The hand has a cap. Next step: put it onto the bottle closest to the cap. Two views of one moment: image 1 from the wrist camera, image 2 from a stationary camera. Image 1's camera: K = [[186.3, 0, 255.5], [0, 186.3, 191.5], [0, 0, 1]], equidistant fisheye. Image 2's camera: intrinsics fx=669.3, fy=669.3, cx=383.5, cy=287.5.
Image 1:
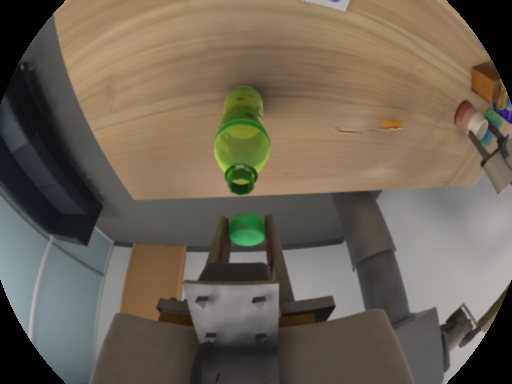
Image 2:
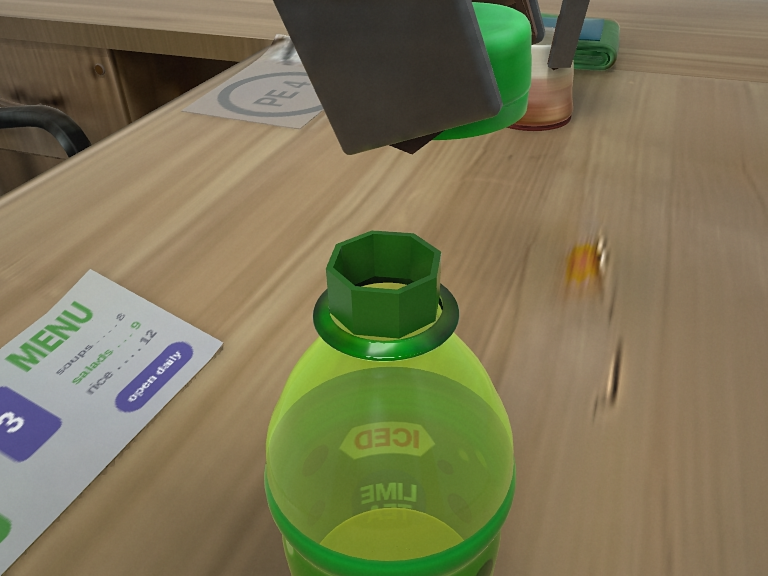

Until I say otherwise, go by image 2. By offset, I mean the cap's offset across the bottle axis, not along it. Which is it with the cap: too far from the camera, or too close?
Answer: Too far from the camera, 1 mm.
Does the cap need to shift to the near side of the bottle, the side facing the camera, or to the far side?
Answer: near
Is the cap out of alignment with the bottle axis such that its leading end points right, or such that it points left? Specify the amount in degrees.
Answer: 3° right
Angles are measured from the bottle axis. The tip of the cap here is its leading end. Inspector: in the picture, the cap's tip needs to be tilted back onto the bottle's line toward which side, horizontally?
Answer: Left
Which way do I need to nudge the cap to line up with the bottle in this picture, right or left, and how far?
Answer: Left, 12 mm
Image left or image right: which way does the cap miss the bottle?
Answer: Image right
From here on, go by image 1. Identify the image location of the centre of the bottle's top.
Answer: (240, 186)
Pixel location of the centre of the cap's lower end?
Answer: (247, 223)
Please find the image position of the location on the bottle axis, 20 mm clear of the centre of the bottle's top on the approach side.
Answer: (240, 204)
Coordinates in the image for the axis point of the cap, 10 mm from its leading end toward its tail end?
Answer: (247, 233)
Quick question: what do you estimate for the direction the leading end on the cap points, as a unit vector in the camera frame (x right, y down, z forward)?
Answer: [-0.02, -0.73, 0.69]
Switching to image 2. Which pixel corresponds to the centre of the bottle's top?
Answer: (384, 259)
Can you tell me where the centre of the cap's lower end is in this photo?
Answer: (445, 108)
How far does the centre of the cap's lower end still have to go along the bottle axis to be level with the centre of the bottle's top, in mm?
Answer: 32 mm
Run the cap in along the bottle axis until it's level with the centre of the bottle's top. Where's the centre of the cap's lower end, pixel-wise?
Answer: (441, 256)
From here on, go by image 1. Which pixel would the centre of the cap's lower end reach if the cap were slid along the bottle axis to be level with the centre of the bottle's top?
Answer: (246, 194)
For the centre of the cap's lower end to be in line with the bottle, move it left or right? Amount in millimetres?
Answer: 6 mm left
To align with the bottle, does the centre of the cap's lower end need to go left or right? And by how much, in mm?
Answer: 6 mm left
